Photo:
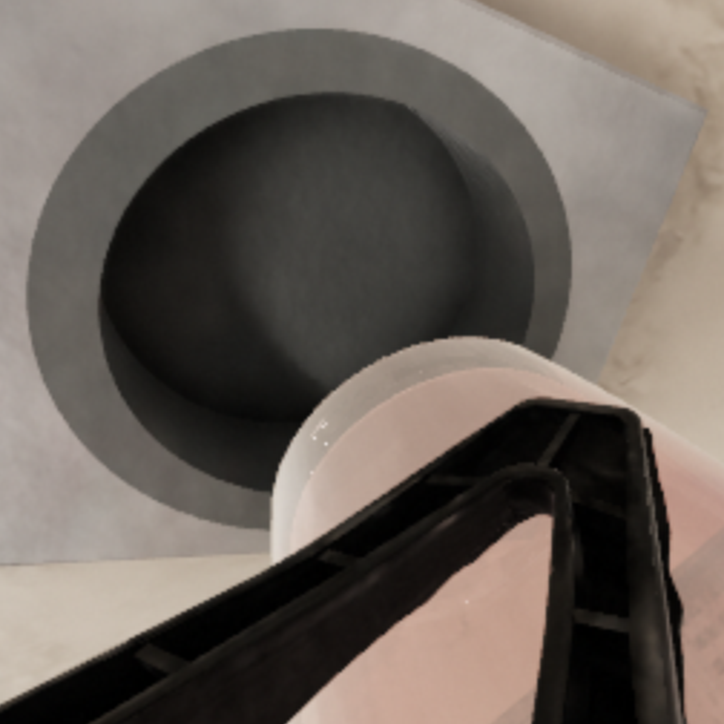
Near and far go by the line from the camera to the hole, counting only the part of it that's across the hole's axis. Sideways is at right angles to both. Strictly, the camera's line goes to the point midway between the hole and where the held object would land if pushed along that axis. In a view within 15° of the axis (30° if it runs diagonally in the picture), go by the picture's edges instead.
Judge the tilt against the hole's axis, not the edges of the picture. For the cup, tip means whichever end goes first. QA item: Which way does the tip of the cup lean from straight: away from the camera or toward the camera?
The tip leans 1.9° toward the camera.

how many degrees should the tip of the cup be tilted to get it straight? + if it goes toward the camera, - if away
-1.9°

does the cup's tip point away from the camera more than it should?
no

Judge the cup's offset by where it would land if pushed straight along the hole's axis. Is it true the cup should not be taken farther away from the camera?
Yes

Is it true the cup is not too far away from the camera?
No
